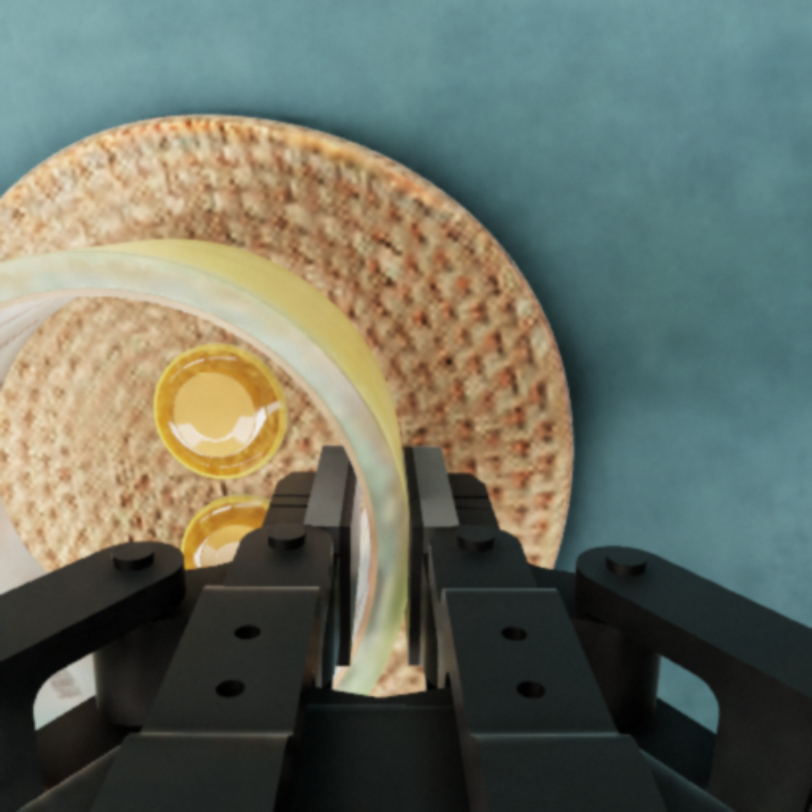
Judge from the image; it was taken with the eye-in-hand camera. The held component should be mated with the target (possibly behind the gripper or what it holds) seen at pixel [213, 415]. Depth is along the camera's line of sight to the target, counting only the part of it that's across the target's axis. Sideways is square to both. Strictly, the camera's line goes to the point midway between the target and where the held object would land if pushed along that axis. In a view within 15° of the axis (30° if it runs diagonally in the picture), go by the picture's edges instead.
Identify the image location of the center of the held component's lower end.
[184, 459]
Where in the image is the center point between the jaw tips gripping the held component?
[381, 513]
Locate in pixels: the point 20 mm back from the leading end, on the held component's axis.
[161, 489]
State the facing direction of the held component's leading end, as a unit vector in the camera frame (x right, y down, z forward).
[-0.04, -0.22, 0.98]
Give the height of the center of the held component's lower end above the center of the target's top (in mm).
11
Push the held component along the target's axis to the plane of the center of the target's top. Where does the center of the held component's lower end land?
[204, 446]
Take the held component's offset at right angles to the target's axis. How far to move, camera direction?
6 mm toward the camera.
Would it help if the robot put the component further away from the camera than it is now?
No
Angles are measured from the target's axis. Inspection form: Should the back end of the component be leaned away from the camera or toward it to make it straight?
The back end should be leaned 9° away from the camera.
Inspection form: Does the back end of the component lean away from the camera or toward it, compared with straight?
The back end leans 9° toward the camera.
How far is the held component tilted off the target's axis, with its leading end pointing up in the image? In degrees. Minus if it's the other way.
7
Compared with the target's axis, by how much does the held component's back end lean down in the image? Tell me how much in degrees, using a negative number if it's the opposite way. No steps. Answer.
7
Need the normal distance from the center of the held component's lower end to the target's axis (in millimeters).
7
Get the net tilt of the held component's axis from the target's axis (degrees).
11
